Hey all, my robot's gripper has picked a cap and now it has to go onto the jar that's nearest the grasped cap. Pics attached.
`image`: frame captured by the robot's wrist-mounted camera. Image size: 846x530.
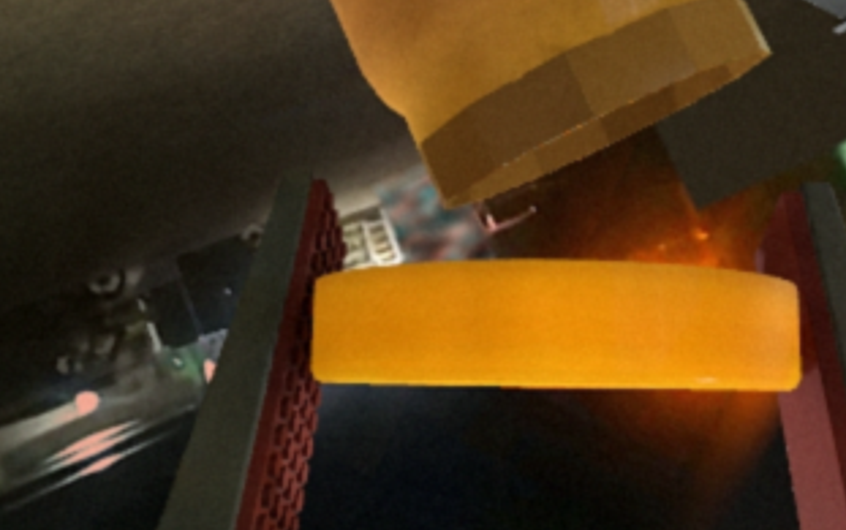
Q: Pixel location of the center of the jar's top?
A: (605, 135)

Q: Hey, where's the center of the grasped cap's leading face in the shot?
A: (553, 292)

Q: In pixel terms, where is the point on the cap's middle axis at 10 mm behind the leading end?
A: (552, 356)

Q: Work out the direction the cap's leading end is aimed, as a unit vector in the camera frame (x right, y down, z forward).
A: [0.02, -0.96, 0.28]

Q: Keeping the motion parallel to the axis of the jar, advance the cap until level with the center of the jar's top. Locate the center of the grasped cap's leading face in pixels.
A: (498, 171)

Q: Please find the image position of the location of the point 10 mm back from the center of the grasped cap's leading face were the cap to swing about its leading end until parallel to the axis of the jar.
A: (579, 349)

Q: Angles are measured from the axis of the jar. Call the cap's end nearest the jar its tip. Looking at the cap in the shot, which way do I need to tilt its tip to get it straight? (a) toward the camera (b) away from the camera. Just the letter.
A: a

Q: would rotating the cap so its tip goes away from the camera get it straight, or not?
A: no

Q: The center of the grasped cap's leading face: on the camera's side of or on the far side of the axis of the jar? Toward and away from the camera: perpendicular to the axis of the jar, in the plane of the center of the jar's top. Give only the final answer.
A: Camera's side

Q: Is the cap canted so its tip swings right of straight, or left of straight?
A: Right

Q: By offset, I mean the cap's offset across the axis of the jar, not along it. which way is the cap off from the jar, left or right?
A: left
